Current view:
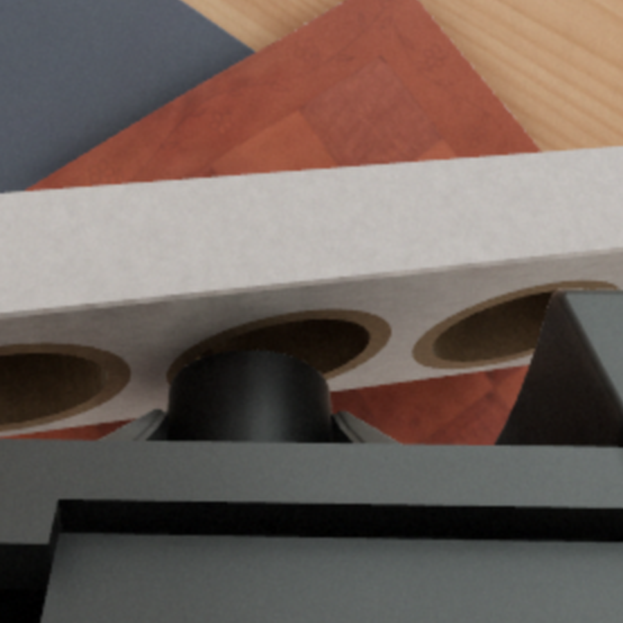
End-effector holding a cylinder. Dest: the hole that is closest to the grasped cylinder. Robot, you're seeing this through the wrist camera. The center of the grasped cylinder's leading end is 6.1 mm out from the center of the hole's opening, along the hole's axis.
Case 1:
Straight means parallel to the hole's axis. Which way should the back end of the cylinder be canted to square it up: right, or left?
It should be canted right.
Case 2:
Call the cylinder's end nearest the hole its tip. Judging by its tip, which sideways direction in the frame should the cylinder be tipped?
Left
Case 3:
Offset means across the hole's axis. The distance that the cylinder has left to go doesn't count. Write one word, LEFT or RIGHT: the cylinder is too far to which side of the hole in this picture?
LEFT
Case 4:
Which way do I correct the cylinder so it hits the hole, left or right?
right
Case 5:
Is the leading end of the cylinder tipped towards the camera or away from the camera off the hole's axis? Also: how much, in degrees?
away, 13.3 degrees
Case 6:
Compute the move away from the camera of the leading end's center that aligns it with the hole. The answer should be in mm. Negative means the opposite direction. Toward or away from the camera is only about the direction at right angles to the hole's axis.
4
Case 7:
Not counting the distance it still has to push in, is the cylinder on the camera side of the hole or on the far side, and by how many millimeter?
On the camera side, 4 mm.
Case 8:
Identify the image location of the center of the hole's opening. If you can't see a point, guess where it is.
(279, 357)
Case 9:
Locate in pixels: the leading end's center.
(249, 393)
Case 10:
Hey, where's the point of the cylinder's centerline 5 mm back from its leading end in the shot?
(249, 420)
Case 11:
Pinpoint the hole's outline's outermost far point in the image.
(284, 386)
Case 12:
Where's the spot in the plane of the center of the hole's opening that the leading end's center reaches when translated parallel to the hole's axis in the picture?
(242, 359)
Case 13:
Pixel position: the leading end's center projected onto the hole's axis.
(287, 391)
